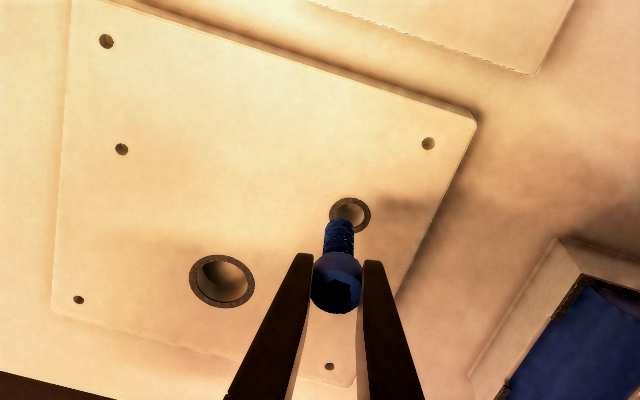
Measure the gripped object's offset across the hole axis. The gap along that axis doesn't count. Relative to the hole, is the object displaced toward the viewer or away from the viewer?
Toward the viewer

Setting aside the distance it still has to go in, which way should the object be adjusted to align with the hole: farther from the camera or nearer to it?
Farther

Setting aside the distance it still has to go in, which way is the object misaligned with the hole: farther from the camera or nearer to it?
Nearer

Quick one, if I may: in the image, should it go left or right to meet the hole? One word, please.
right
